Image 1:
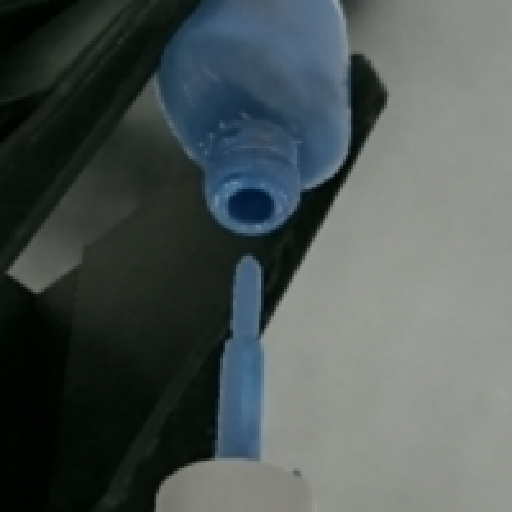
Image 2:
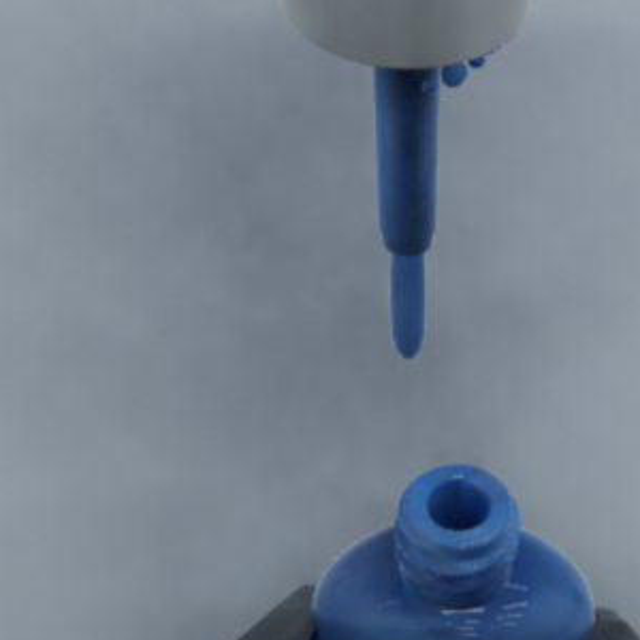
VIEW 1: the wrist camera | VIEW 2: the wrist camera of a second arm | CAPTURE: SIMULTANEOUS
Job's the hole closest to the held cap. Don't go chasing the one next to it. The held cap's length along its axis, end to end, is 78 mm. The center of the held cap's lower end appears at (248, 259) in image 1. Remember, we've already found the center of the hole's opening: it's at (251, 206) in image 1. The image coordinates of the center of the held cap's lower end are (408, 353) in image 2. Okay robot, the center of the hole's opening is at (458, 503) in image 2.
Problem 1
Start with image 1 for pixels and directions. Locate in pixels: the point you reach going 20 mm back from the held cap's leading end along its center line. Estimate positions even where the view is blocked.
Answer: (241, 392)
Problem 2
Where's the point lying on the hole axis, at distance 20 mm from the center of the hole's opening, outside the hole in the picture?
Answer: (248, 322)
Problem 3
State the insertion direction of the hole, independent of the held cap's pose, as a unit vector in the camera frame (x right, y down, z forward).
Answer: [0.00, -0.77, 0.64]
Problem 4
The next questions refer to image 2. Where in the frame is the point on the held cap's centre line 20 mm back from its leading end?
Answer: (407, 173)
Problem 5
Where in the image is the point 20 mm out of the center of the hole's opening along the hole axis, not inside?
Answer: (466, 363)
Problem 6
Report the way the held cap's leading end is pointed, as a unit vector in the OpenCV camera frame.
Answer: [-0.04, 0.57, 0.82]
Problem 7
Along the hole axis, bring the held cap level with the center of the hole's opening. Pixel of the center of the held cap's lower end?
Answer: (408, 465)
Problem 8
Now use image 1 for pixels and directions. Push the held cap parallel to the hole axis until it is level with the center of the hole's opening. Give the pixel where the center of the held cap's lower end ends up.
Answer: (251, 167)
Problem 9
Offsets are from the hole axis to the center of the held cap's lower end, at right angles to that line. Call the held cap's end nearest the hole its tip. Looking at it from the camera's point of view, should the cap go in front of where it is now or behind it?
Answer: behind
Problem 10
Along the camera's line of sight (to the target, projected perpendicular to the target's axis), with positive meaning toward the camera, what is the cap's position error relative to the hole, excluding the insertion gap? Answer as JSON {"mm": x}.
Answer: {"mm": 7}
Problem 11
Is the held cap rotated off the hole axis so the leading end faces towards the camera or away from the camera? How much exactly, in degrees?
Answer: 1° towards
